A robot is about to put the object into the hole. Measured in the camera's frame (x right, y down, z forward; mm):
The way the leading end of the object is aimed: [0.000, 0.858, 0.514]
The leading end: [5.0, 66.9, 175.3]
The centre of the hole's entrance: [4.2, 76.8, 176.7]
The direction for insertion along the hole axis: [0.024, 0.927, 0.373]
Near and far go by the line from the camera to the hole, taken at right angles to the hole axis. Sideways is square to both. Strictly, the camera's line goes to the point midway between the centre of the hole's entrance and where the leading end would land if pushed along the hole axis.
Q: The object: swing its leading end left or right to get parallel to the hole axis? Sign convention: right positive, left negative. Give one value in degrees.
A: 1
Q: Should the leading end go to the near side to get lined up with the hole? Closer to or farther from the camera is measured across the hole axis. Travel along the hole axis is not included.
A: yes
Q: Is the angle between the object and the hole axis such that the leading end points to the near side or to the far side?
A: far side
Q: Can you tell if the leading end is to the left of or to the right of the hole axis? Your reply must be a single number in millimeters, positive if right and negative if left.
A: 1.0
